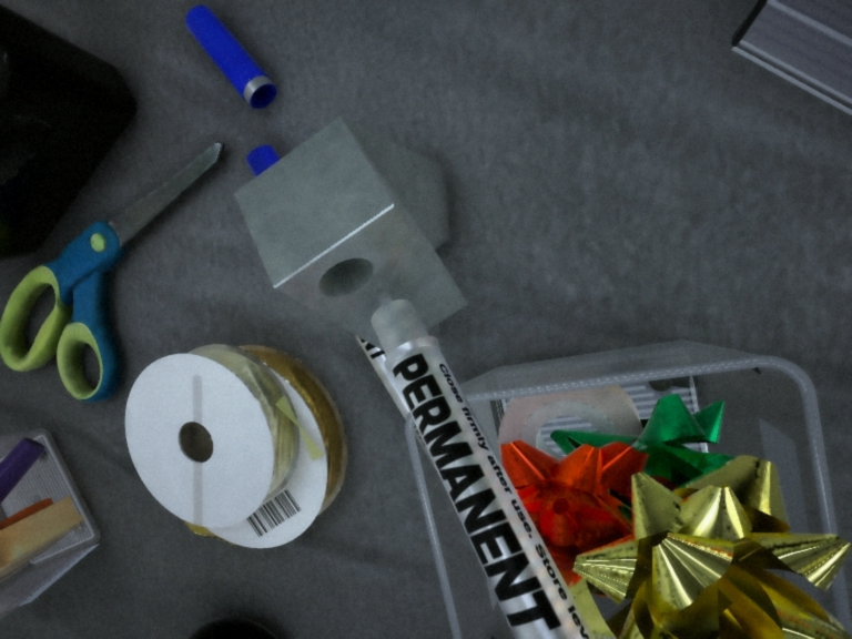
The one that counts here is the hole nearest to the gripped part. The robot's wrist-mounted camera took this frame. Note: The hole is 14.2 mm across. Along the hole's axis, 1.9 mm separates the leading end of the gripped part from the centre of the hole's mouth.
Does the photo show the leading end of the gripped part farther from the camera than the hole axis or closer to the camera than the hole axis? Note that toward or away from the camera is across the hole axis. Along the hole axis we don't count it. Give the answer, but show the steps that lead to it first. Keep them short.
Leading end at [379, 289], hole at [346, 278]
Gap along the axis ≈ 1.9 mm
Pushed straight in, it lands at [376, 284]
Its miss has a component of 19.2 px farther from the camera
Scale that way ≈ 2.12 px/mm
Offset = 19.2 / 2.12 = 9.1 mm
So: farther

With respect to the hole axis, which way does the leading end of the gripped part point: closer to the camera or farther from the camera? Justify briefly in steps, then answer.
Leading end at [379, 289]
50 mm back along its center line: [467, 465]
If it were straight, that would be at [474, 465]
The difference has a component of 2.7 px closer to the camera
At about 0.63 px/mm, that's 2.7 / 0.63 = 4.3 mm
Its tail end leans asin(4.3 / 50) = 5° that way, so its leading end points farther from the camera
So: farther

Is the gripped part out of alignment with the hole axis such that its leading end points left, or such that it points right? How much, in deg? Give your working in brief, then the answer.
Leading end at [379, 289]
50 mm back along its center line: [467, 465]
If it were straight, that would be at [474, 465]
The difference has a component of 6.4 px left
At about 4.7 px/mm, that's 6.4 / 4.7 = 1.4 mm
Its tail end leans asin(1.4 / 50) = 2° that way, so its leading end points right
So: 2° right
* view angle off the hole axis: 57°
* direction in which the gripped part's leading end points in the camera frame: [-0.41, -0.76, 0.49]
